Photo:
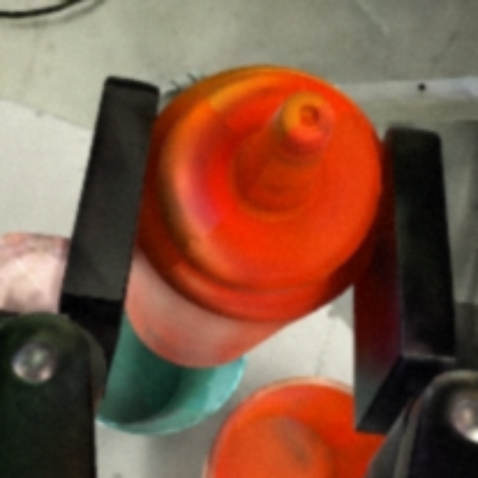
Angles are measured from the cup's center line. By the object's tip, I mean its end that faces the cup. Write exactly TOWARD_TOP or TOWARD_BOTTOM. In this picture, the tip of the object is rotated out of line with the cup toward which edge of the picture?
TOWARD_TOP
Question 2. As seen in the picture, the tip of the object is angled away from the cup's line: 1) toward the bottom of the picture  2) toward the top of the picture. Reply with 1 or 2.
2
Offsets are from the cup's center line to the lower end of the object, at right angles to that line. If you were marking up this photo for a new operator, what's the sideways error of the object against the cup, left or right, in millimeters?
Right, 7.8 mm
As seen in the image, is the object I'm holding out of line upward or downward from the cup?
upward
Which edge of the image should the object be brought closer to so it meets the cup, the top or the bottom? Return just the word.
bottom
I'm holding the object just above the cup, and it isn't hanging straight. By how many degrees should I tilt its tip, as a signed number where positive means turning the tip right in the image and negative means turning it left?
-5°
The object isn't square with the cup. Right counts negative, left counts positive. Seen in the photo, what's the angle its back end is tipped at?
5°
